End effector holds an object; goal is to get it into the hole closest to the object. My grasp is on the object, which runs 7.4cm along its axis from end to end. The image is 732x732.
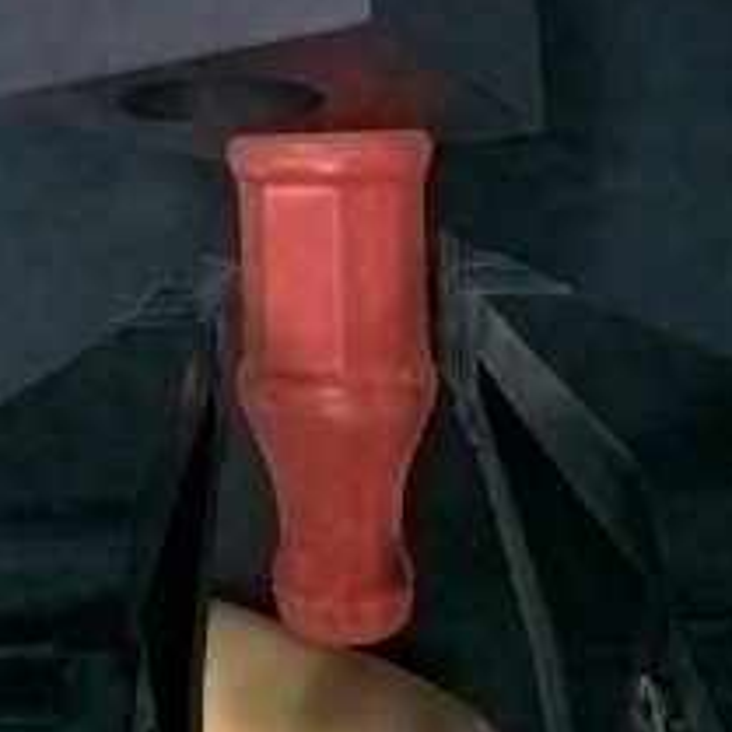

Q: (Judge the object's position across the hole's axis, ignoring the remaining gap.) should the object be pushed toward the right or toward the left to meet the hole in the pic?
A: toward the left

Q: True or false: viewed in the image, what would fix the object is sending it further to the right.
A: False

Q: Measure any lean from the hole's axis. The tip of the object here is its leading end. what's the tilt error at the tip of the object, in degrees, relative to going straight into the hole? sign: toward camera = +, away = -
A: +12°

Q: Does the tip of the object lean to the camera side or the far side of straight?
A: It leans to the camera side, by 12°.

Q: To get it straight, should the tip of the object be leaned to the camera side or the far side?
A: Lean it 12° to the far side.
